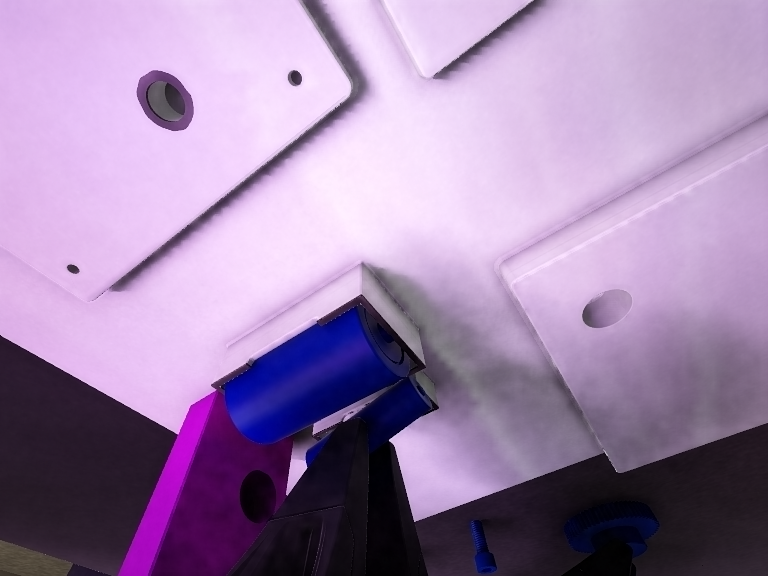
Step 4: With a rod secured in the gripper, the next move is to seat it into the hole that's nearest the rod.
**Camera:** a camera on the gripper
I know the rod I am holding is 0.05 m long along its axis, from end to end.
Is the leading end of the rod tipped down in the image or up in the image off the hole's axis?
Down

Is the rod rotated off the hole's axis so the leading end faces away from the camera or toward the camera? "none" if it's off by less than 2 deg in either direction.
Toward

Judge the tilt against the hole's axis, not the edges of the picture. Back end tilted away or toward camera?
away

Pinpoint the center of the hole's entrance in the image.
[258, 495]

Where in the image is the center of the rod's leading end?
[316, 467]

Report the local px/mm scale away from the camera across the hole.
2.0

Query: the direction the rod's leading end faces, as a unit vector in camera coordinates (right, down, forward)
[-0.78, 0.61, 0.09]

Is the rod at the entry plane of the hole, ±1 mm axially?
No

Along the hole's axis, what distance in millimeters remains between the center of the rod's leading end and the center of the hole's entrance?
30 mm

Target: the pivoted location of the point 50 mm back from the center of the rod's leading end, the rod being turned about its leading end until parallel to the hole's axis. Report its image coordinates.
[429, 415]
